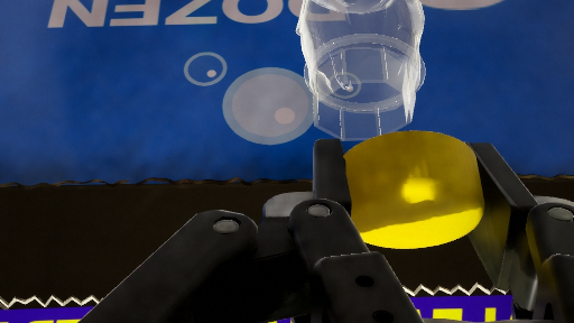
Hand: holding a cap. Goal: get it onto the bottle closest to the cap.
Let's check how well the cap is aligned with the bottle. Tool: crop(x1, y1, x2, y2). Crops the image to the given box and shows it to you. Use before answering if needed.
crop(270, 0, 540, 270)
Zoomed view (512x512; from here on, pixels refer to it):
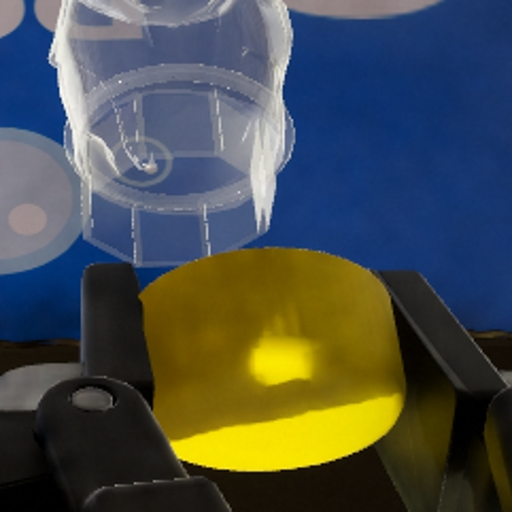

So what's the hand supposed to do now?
Shift the cap 9.7 mm to the left and 5.0 mm away from the viewer. Then guide it straight on.
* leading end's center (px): (257, 317)
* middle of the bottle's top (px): (176, 213)
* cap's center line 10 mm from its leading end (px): (264, 382)
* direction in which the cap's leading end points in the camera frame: [0.00, -0.85, 0.53]
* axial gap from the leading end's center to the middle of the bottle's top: 22.7 mm
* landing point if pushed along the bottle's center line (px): (241, 185)
